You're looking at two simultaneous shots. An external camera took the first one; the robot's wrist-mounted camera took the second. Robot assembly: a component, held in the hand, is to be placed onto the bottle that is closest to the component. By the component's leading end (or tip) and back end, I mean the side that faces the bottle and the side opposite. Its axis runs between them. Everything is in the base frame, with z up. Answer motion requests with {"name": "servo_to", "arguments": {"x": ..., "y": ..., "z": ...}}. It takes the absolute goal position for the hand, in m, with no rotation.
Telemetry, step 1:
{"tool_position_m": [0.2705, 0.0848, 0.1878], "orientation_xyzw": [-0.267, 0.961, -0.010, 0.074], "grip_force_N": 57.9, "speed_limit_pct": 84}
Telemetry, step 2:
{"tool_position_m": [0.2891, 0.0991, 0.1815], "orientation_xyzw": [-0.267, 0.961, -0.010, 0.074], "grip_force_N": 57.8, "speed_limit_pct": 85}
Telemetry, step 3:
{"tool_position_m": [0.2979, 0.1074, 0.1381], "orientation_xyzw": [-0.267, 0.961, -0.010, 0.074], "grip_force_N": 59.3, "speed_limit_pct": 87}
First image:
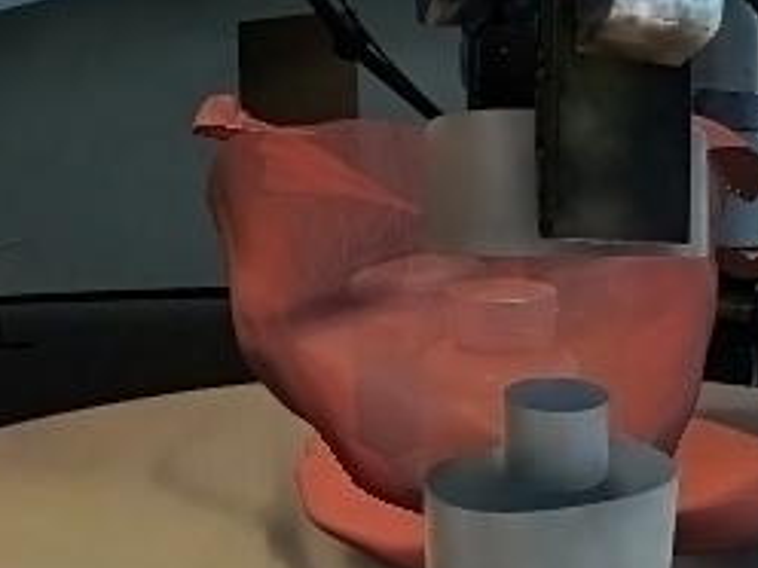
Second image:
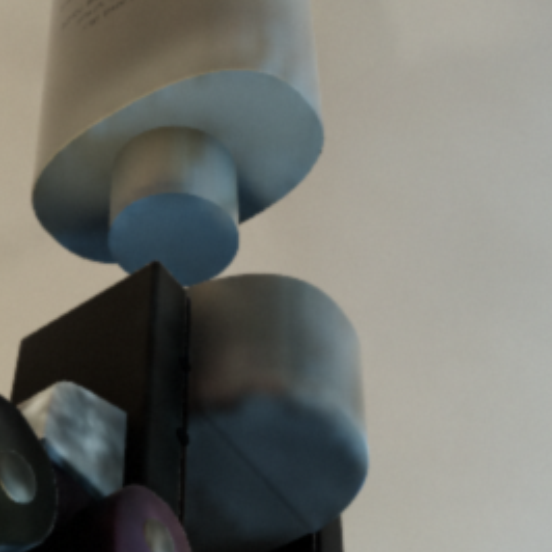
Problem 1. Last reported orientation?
[-0.267, 0.961, -0.010, 0.074]
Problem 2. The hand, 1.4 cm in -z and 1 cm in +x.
{"name": "servo_to", "arguments": {"x": 0.3079, "y": 0.1074, "z": 0.1241}}
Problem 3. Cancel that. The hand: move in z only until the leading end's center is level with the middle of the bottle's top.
{"name": "servo_to", "arguments": {"x": 0.2979, "y": 0.1074, "z": 0.1141}}
